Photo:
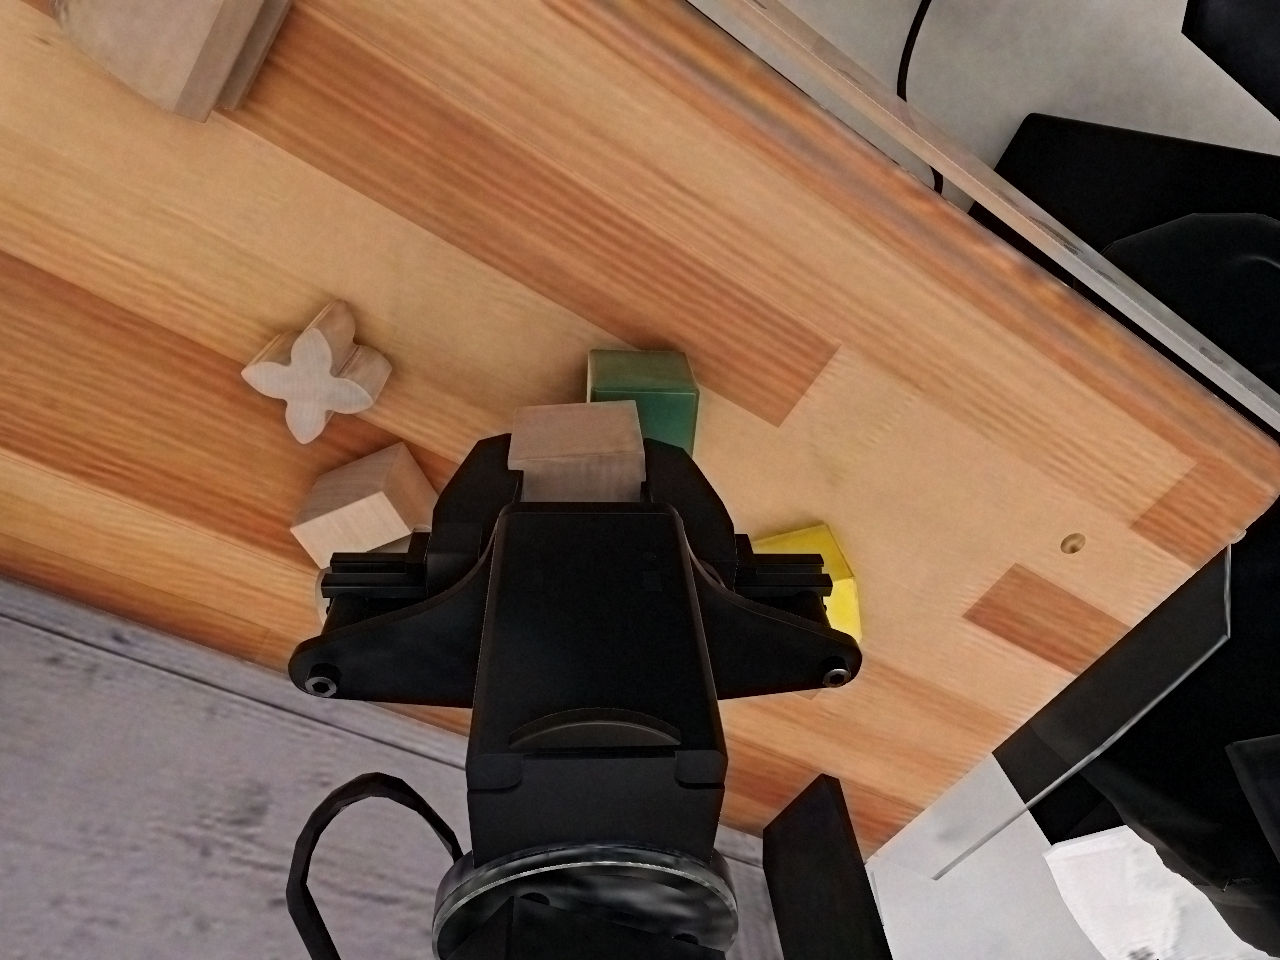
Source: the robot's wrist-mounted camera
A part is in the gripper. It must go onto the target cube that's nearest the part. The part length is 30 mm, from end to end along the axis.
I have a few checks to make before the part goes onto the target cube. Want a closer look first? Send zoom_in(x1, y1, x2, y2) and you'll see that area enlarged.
zoom_in(340, 220, 810, 690)
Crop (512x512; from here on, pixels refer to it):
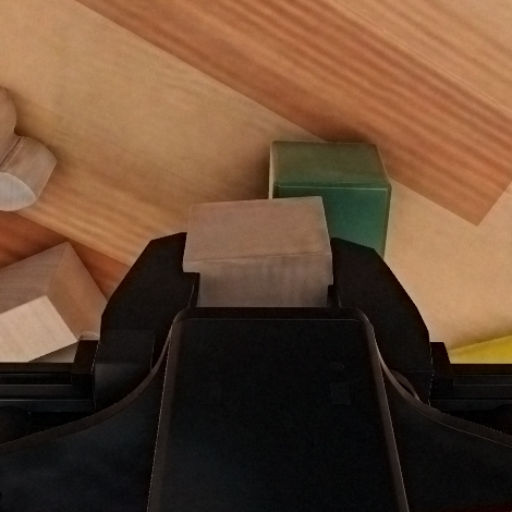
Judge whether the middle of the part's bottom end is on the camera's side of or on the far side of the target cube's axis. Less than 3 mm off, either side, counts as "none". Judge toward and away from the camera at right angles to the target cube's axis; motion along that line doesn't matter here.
none
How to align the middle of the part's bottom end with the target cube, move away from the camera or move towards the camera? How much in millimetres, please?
Away, 1 mm
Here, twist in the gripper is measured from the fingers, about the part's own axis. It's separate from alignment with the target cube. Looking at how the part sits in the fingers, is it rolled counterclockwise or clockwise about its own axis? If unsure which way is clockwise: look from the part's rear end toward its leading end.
Counterclockwise
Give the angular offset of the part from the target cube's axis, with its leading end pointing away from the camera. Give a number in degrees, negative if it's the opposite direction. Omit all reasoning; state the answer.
1
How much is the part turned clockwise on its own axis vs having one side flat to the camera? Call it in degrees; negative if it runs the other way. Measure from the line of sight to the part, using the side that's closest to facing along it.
-3
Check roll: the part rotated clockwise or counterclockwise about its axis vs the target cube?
Counterclockwise
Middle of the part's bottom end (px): [261, 254]
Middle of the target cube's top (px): [329, 238]
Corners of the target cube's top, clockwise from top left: [273, 181], [393, 185], [381, 290], [269, 288]
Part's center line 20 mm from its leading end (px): [262, 296]
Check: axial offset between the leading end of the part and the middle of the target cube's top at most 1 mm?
No
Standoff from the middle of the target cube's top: 7 mm
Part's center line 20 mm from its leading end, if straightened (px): [262, 298]
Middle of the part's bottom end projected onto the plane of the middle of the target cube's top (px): [260, 240]
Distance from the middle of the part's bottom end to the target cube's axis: 17 mm
